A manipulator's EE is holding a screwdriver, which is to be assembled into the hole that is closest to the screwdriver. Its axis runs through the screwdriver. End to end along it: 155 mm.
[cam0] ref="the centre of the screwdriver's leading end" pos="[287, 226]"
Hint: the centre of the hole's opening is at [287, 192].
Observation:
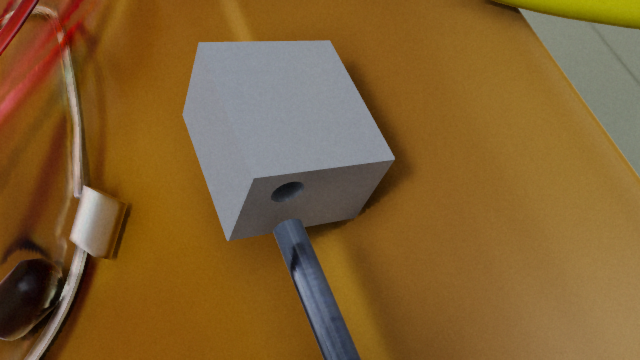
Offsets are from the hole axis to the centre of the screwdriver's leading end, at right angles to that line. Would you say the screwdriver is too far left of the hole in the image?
Yes

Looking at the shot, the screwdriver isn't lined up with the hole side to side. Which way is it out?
Left

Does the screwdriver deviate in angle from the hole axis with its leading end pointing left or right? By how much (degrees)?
0.0°

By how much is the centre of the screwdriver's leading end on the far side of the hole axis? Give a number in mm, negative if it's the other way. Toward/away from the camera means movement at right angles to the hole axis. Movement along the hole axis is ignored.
-2.5

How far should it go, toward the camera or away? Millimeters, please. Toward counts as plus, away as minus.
-2.5 mm

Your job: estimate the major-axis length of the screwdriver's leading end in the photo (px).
31

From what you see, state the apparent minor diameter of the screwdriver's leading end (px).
13

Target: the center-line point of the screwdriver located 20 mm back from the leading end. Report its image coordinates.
[319, 304]

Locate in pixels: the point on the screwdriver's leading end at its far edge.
[290, 232]

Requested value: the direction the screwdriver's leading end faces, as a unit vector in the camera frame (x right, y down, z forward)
[-0.37, -0.80, 0.48]

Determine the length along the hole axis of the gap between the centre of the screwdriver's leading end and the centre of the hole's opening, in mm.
9.8

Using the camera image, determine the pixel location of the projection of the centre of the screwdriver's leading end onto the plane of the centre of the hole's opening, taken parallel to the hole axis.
[273, 192]
